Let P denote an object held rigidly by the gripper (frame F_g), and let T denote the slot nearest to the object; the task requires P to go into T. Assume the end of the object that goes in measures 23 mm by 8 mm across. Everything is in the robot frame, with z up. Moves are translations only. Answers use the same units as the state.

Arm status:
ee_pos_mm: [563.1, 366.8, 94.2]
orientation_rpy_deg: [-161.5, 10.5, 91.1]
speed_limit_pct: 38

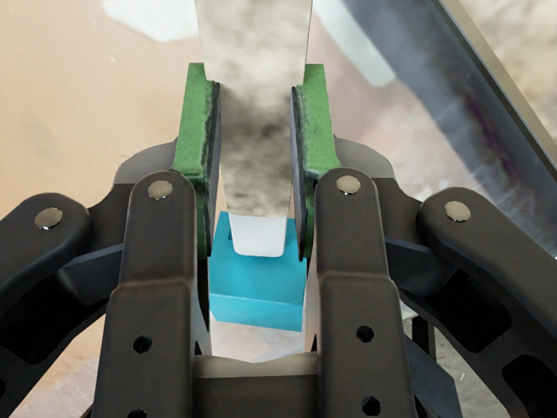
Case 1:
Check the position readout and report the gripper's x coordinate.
563.1
